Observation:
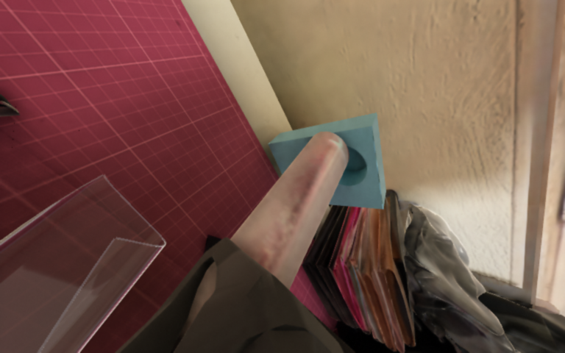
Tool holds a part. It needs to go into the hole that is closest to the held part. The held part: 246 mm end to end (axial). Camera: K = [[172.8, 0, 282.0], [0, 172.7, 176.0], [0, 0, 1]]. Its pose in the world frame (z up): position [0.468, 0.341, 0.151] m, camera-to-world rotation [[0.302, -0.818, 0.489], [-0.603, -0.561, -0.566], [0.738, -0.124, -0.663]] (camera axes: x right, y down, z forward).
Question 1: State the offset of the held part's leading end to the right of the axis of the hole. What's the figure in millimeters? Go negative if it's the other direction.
-18.7
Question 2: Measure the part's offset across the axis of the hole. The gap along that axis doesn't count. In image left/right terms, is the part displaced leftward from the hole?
Yes
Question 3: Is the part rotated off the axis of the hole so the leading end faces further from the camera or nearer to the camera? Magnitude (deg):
0.6° nearer
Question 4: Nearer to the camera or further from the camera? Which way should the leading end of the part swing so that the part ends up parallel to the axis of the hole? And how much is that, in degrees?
0.6° further
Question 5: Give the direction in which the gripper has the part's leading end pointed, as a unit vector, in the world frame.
[0.95, -0.31, 0.01]
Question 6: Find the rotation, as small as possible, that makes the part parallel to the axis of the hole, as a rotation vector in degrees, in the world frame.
[0, 1, 0]
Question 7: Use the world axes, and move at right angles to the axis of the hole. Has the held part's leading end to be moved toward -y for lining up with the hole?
Yes
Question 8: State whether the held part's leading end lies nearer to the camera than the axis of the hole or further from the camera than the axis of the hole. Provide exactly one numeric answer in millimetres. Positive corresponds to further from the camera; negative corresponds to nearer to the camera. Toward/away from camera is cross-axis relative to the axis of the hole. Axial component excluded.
-9.4
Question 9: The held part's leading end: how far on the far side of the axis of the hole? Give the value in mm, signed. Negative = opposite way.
-9.4
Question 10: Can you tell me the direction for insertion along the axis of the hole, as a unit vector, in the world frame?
[0.95, -0.32, 0.00]
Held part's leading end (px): (328, 152)
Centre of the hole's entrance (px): (343, 166)
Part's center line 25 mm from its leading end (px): (319, 167)
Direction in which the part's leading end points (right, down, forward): [0.49, -0.60, 0.63]
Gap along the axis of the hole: 2.1 mm
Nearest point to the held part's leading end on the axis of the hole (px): (342, 168)
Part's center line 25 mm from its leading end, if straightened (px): (319, 167)
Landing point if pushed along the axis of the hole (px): (329, 151)
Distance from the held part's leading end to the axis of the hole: 21.0 mm
